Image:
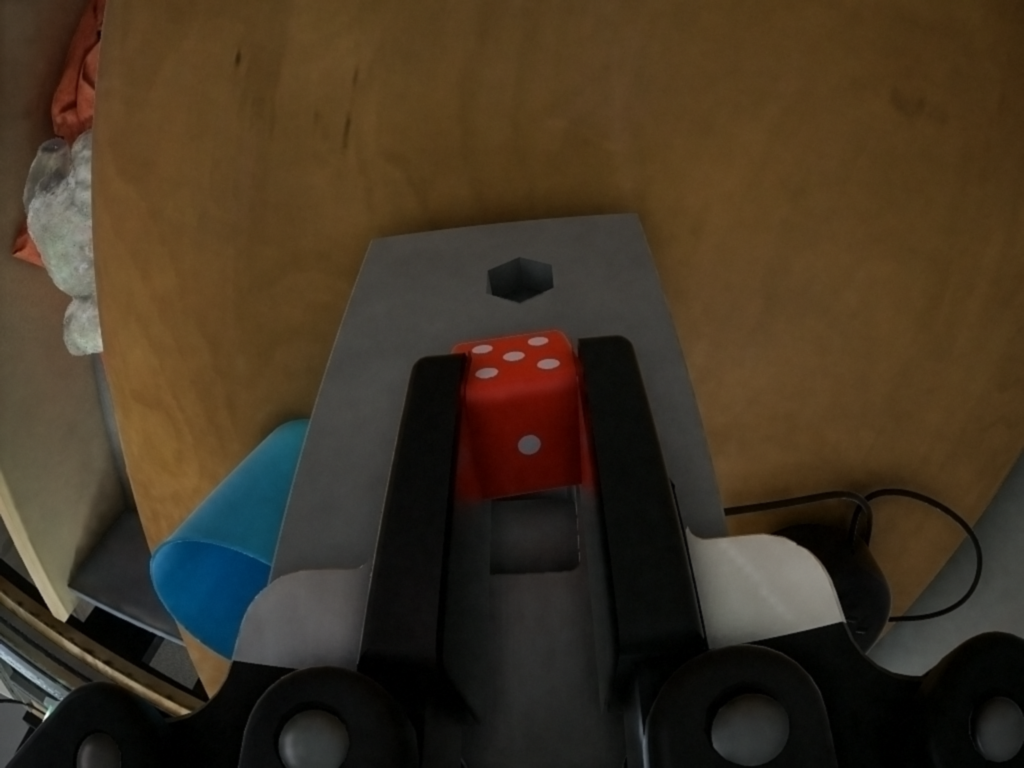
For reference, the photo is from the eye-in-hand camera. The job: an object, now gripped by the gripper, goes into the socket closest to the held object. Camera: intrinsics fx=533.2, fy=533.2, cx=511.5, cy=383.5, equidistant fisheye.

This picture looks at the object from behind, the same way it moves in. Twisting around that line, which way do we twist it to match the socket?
Clockwise.
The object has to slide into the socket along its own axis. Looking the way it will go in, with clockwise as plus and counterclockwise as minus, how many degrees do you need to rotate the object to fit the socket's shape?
+9.9°
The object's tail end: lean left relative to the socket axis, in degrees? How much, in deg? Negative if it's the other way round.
-3.7
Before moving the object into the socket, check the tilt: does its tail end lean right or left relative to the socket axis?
right
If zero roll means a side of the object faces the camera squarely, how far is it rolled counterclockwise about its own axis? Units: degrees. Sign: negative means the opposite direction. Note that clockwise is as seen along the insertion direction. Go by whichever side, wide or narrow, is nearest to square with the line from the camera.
4.6
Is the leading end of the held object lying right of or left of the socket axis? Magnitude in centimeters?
right, 0.24 cm
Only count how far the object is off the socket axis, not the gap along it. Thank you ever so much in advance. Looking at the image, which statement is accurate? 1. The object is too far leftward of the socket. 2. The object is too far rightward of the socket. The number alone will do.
2
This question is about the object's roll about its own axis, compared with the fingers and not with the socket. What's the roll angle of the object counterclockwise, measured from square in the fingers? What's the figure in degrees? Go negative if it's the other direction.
8.3
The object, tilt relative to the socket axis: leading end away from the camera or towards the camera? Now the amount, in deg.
towards, 21.0°
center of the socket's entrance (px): (520, 521)
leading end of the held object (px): (525, 462)
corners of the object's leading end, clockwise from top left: (465, 440), (569, 424), (596, 486), (472, 507)
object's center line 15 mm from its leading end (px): (514, 358)
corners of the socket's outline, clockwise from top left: (467, 476), (574, 469), (580, 570), (461, 575)
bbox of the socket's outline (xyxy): [461, 469, 580, 575]
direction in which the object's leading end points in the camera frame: [0.10, 0.89, 0.45]
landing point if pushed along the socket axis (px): (535, 518)
